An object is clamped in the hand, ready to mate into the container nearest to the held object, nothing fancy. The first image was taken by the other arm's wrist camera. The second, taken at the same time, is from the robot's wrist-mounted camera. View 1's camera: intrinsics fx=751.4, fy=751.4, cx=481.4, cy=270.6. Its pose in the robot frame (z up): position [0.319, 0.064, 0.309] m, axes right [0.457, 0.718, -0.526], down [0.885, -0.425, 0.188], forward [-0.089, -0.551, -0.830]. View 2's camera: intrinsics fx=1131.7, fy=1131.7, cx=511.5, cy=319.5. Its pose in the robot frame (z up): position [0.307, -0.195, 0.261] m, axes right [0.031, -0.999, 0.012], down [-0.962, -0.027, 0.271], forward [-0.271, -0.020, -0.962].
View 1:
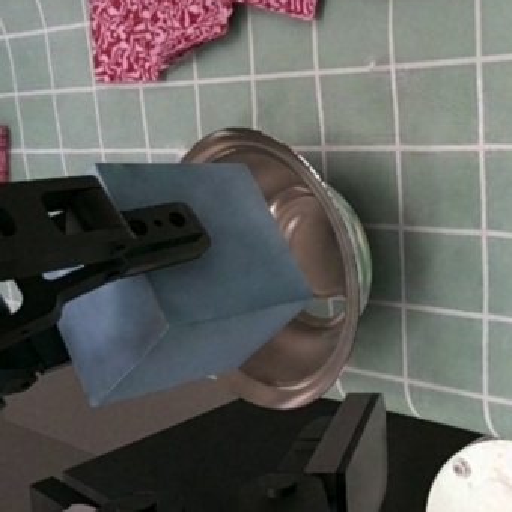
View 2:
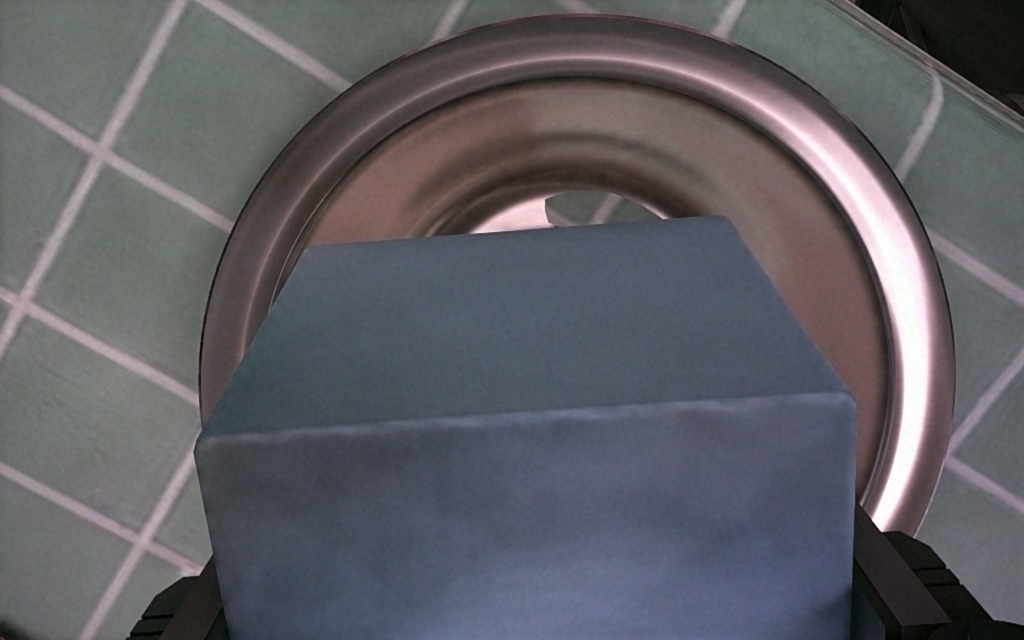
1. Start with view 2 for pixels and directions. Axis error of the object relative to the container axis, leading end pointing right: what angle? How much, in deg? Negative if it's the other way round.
+1

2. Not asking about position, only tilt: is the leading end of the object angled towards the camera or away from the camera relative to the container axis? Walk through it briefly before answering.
If it were straight, the object would be seen about 21° from end-on
It's seen about 26° from end-on
Its tail end leans 26 - 21 = 5° away from the camera, so its leading end points towards the camera
=> Towards

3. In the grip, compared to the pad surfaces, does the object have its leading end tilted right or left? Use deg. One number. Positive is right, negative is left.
0

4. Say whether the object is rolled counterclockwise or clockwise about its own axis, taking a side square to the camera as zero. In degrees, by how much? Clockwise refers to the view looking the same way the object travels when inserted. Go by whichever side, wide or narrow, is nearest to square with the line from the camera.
Counterclockwise, 1°
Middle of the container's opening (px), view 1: x=250, y=273
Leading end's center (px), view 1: x=240, y=269
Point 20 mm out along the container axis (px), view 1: x=215, y=281
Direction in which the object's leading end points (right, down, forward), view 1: [0.56, -0.11, 0.82]
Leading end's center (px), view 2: x=532, y=430
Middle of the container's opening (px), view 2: x=579, y=407
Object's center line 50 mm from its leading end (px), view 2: x=543, y=606
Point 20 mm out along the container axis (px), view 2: x=587, y=450
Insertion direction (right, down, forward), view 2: [-0.01, -0.27, 0.96]
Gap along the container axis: 11.4 mm
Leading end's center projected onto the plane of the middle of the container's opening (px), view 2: x=530, y=407
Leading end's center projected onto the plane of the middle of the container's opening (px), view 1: x=260, y=264
